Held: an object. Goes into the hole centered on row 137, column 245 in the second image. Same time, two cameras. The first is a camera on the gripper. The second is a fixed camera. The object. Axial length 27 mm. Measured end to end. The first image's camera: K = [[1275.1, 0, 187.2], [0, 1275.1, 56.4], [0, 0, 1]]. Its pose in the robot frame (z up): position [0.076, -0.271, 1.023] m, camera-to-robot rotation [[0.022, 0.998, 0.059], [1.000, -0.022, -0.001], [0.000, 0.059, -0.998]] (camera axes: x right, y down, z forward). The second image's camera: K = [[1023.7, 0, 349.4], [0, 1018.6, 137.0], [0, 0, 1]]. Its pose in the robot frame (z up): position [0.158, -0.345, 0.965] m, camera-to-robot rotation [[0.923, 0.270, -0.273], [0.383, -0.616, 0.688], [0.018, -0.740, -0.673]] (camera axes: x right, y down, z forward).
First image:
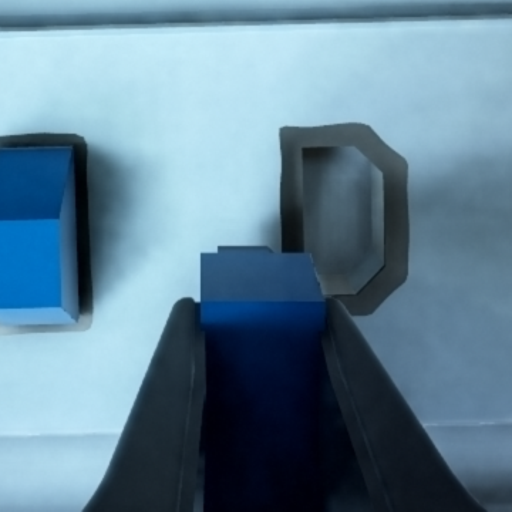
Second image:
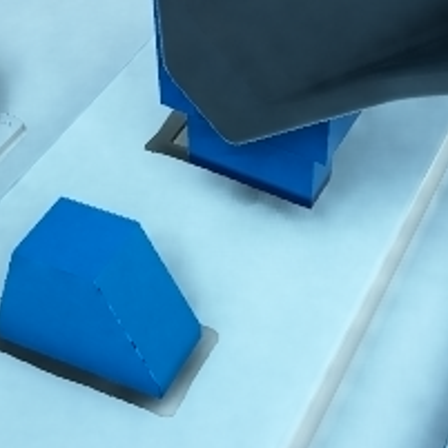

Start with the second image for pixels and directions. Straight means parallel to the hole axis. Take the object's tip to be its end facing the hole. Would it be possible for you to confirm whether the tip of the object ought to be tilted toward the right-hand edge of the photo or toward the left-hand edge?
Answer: It ought to be tilted toward the right-hand edge.
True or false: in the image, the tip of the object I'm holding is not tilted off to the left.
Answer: False
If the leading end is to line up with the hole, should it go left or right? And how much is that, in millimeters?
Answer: left, 2 mm
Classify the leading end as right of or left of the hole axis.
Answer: right
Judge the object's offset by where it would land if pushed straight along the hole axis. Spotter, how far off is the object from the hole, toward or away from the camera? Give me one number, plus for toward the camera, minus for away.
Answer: +15 mm
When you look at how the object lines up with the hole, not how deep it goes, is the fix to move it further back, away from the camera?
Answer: Yes
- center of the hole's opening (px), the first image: (344, 221)
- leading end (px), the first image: (251, 315)
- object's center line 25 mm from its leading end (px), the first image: (261, 401)
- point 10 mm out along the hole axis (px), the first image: (354, 238)
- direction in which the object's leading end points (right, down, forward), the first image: [0.01, -0.13, 0.99]
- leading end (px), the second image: (263, 165)
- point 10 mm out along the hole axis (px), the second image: (241, 81)
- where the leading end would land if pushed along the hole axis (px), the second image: (266, 213)
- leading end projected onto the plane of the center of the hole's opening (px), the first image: (247, 297)
